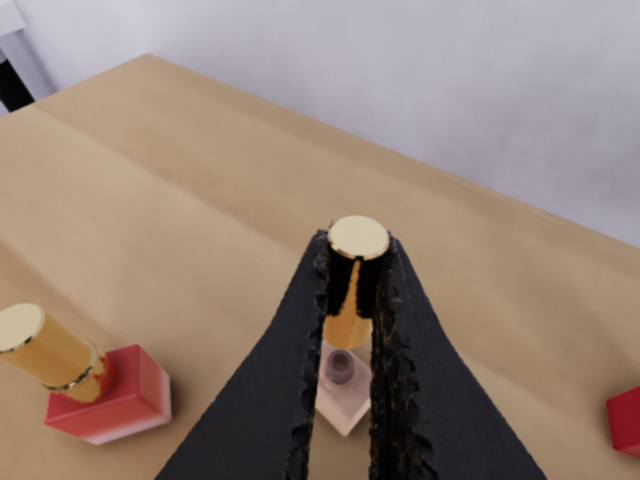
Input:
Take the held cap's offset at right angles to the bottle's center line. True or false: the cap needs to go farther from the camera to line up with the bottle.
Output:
False
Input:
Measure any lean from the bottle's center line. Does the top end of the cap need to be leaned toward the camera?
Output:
Yes
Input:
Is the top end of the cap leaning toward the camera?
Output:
No
